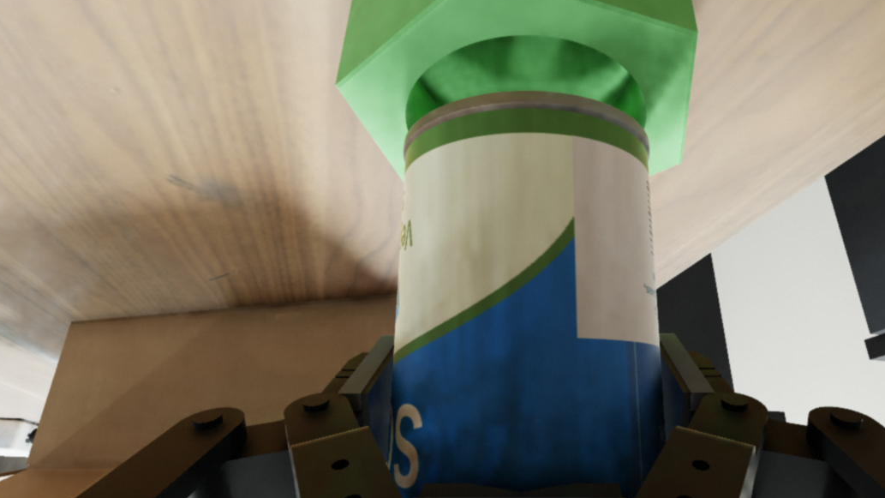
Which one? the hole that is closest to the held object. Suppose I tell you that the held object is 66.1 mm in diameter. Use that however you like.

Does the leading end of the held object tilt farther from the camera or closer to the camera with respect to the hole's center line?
Closer
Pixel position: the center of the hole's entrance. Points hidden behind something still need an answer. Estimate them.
[525, 129]
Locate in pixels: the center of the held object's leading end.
[526, 155]
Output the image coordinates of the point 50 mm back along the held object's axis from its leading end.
[526, 338]
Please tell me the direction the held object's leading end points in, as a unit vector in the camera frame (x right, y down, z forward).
[0.00, -0.97, 0.25]
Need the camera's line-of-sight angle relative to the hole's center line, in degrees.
51°
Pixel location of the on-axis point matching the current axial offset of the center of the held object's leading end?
[526, 155]
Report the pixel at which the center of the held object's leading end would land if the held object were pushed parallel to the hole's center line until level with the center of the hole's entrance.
[526, 129]
